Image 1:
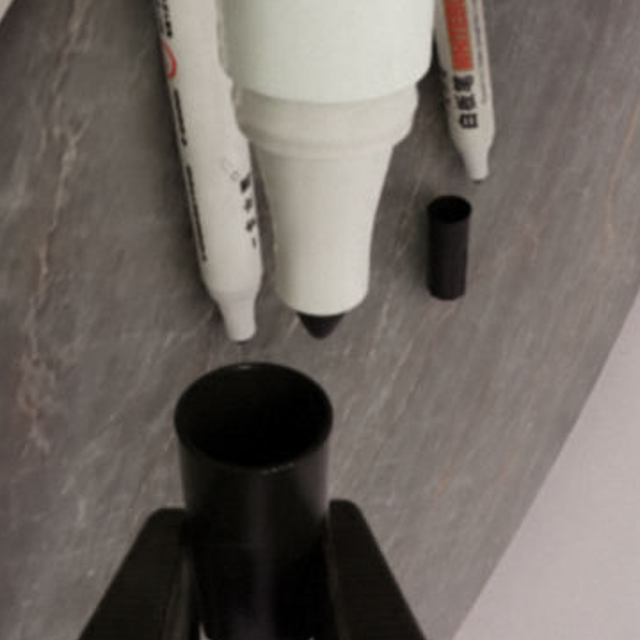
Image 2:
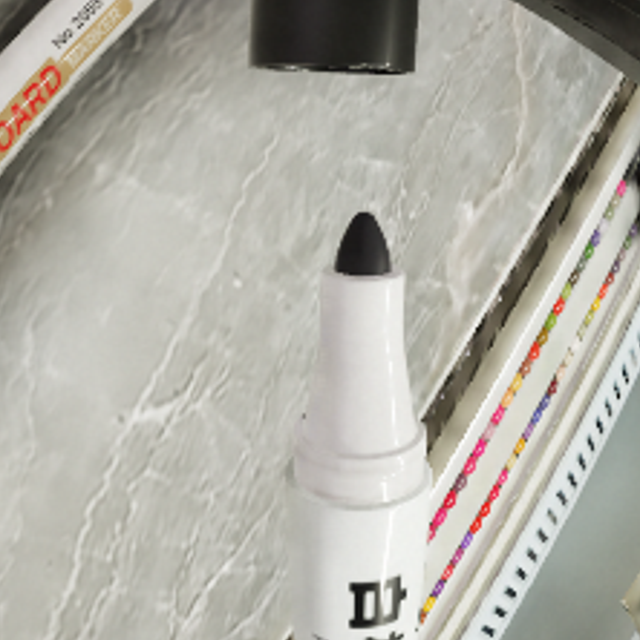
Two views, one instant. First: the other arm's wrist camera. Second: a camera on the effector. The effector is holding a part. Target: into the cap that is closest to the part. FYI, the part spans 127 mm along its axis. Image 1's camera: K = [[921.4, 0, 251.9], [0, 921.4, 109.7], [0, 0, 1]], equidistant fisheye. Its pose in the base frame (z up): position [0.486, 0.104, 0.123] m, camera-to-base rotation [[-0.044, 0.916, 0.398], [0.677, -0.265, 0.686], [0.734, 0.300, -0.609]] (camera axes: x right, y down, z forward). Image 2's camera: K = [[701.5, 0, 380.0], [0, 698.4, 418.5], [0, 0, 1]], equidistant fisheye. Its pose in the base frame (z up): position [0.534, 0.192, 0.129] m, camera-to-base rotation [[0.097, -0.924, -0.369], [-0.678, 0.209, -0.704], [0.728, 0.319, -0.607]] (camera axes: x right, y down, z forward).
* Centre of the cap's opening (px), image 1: (253, 413)
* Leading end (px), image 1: (320, 335)
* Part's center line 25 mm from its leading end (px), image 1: (324, 38)
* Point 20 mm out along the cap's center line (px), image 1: (246, 225)
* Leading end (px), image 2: (364, 211)
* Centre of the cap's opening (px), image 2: (330, 69)
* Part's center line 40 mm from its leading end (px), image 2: (356, 602)
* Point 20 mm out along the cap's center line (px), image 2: (321, 292)
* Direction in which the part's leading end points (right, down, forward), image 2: [0.03, -0.90, -0.44]
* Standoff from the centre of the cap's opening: 12 mm
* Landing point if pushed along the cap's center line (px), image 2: (372, 68)
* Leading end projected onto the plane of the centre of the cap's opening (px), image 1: (318, 437)
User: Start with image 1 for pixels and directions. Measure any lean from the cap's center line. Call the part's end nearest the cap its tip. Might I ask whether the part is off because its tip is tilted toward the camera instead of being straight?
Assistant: No
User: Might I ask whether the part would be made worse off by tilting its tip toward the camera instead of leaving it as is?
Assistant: No
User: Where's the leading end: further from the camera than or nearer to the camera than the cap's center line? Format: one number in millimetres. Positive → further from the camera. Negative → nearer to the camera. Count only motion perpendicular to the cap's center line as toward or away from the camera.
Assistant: -3
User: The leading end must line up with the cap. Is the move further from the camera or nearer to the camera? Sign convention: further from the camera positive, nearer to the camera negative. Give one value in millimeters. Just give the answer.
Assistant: 3
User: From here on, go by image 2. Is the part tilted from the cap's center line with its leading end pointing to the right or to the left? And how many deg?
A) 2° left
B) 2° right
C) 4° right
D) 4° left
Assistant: A
